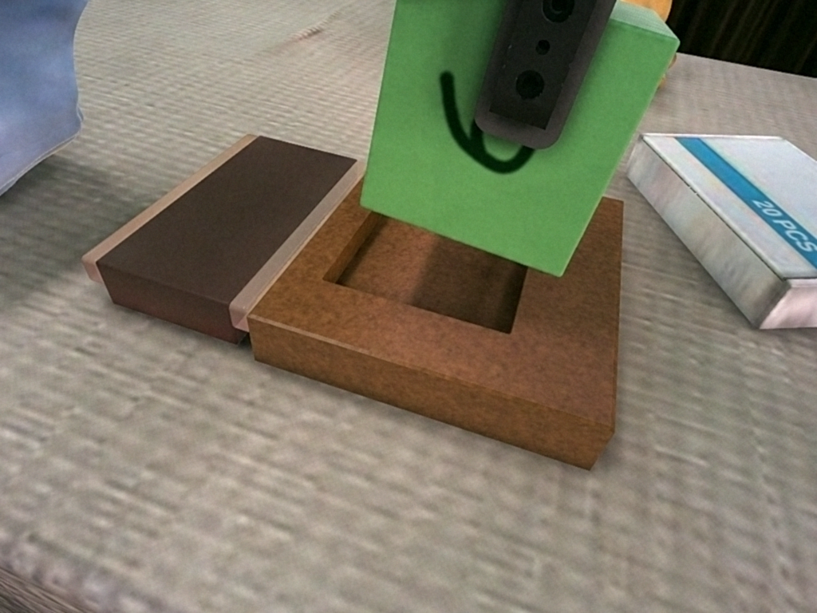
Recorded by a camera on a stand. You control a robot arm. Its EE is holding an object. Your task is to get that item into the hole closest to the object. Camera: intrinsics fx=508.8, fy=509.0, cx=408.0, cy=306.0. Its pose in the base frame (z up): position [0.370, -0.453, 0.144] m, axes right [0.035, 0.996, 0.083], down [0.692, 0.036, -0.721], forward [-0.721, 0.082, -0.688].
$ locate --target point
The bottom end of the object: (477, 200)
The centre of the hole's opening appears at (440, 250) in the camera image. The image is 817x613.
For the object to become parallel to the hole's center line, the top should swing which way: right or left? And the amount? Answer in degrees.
Left, 7°
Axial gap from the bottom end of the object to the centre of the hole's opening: 26.0 mm

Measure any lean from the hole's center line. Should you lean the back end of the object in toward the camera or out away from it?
toward

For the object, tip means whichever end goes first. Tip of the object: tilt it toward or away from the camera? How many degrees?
Away, 6°

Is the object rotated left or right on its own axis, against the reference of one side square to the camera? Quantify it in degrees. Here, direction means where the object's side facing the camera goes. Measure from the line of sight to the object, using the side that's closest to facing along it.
Left, 3°
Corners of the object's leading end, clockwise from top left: (417, 142), (570, 194), (560, 279), (358, 207)

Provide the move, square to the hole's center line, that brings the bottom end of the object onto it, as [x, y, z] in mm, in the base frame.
[-4.1, -9.7, 0.0]

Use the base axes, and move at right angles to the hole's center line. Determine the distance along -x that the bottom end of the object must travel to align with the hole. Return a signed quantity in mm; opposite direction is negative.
4.1
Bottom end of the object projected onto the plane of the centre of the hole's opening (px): (465, 257)

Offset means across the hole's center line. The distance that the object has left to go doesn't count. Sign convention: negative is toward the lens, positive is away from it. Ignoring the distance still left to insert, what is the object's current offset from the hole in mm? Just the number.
-2.1

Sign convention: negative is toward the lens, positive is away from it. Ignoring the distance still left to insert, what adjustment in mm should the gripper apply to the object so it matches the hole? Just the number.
2.1

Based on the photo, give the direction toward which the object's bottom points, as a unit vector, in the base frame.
[0.07, -0.14, -0.99]
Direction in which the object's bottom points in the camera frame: [-0.22, 0.76, 0.62]
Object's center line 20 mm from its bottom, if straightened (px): (488, 147)

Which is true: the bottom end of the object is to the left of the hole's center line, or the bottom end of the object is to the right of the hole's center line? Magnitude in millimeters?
Right, 10.4 mm

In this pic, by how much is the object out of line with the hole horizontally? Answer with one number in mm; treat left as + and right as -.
-10.4 mm
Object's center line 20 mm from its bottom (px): (495, 146)
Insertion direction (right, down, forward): [-0.08, 0.72, 0.69]
